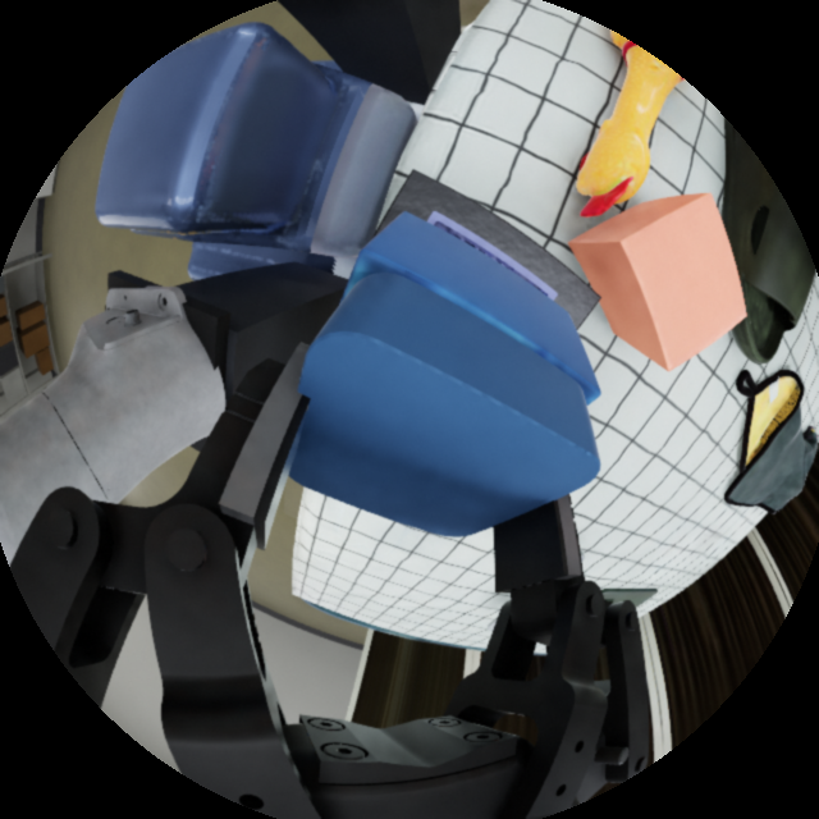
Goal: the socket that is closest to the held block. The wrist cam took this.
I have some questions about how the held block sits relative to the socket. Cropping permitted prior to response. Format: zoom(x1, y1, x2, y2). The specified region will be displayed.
zoom(240, 120, 720, 600)
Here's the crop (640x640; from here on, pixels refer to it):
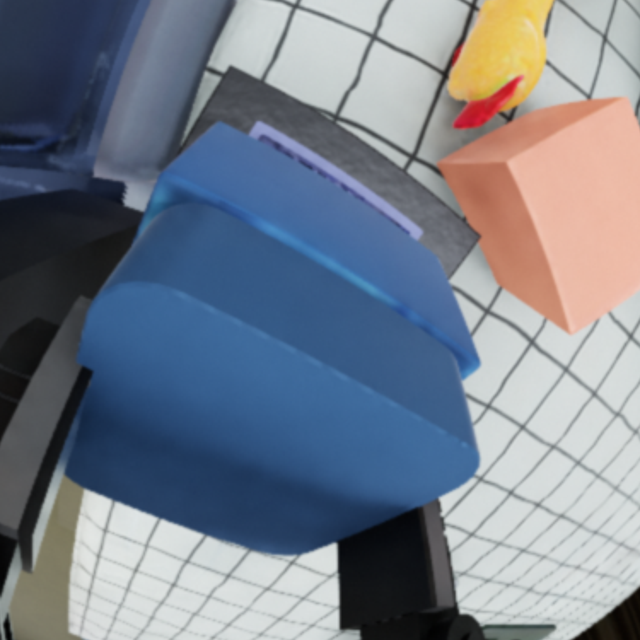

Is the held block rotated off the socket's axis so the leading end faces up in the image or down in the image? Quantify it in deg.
Up, 19 deg

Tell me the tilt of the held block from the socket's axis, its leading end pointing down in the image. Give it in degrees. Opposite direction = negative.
-19

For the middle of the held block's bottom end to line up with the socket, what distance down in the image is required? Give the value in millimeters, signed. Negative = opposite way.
0.7

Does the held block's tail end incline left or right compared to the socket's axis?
Left

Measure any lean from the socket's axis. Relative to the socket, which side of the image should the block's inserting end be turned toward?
Left

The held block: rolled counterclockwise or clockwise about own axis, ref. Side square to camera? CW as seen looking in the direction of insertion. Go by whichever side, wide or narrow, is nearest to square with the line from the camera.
Clockwise

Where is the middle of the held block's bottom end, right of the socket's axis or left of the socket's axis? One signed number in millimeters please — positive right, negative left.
-4.6

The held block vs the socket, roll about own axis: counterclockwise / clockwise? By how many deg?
Counterclockwise, 1 deg
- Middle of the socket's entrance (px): [291, 252]
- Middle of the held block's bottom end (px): [273, 279]
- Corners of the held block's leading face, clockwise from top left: [217, 119], [439, 257], [306, 389], [133, 307]
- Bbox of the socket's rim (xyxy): [177, 133, 411, 361]
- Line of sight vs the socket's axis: 10 deg
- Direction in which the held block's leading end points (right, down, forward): [0.18, -0.74, 0.65]

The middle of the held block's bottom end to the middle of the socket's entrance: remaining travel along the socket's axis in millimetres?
Can't tell exactly when looking along the axis: about 33 to 49 mm. A look from the side would help.
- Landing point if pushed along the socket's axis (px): [279, 249]
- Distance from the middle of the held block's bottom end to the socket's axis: 4.7 mm
